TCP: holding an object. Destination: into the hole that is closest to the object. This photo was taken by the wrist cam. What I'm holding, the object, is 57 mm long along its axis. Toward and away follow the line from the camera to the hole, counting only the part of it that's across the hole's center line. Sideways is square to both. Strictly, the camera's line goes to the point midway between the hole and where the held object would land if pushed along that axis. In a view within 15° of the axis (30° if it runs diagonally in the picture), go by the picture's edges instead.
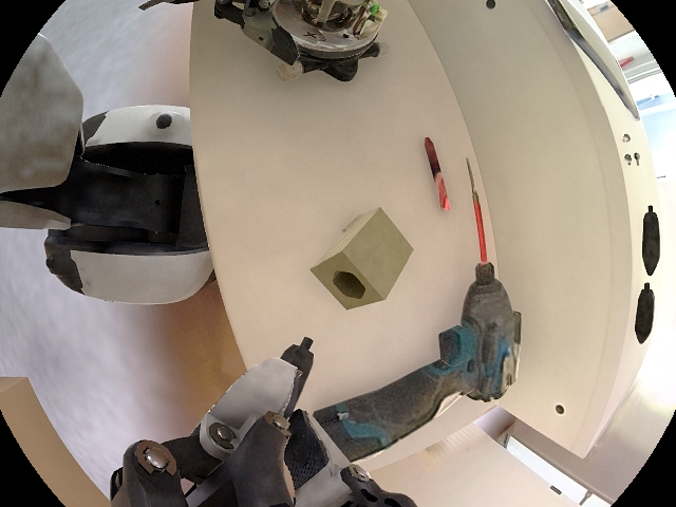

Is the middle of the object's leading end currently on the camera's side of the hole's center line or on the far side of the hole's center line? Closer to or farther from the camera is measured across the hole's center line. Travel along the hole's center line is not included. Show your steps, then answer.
Leading end at x=308, y=339, hole at x=348, y=285
Gap along the axis ≈ 35.0 mm
Pushed straight in, it lands at x=343, y=294
Its miss has a component of 10.3 px away from the camera
Scale that way ≈ 0.97 px/mm
Offset = 10.3 / 0.97 = 10.6 mm
Answer: Far side

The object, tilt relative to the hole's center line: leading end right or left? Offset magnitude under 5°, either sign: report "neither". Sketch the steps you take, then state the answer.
Leading end at x=308, y=339
10 mm back along its center line: x=300, y=355
If it were straight, that would be at x=297, y=354
The difference has a component of 3.4 px right
At about 2.0 px/mm, that's 3.4 / 2.0 = 1.7 mm
Its tail end leans asin(1.7 / 10) = 10° that way, so its leading end points left
Answer: Left
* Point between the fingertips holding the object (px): x=270, y=403
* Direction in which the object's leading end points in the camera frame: [0.38, -0.68, 0.62]
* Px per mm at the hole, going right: 1.8
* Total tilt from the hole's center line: 10°
